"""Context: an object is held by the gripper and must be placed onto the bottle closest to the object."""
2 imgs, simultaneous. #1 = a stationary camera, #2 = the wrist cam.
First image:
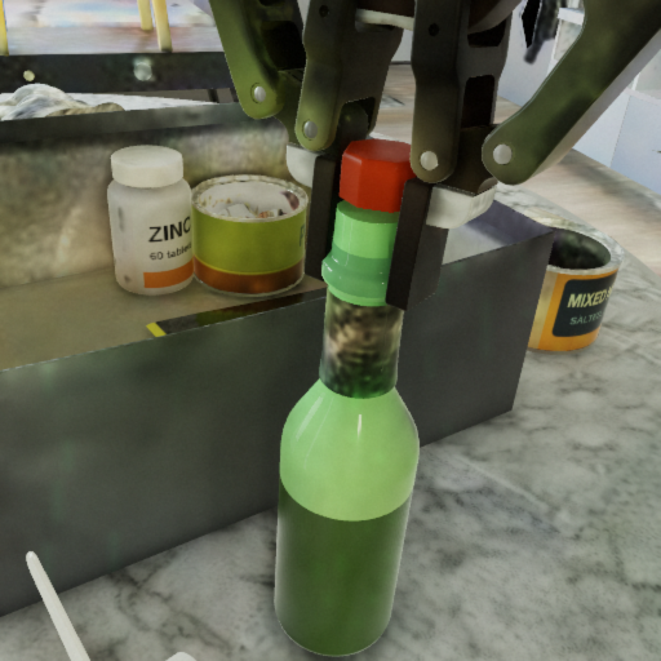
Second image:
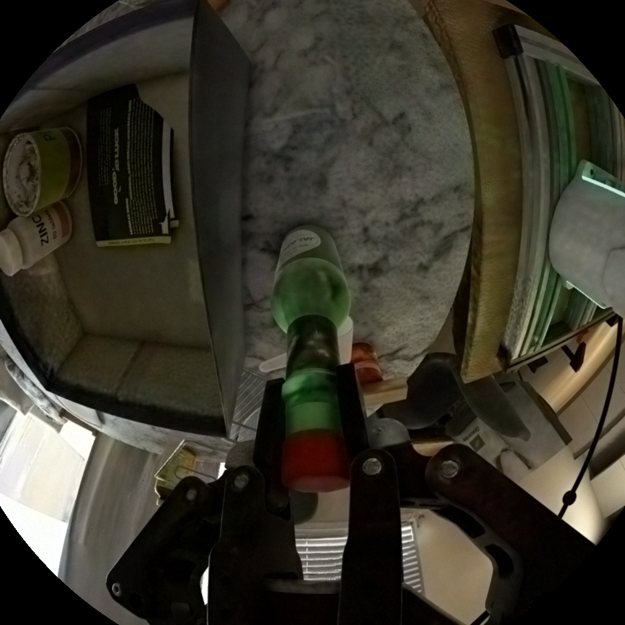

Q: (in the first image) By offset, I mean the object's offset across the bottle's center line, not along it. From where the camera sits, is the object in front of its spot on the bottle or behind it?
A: behind
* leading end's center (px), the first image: [380, 196]
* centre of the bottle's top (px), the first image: [374, 207]
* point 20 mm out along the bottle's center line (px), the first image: [382, 139]
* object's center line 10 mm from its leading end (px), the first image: [384, 162]
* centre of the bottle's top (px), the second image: [316, 442]
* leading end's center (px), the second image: [317, 448]
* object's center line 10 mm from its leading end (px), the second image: [318, 475]
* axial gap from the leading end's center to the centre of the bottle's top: 3.2 mm
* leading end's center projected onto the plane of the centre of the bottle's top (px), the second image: [316, 440]
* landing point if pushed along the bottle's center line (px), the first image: [379, 206]
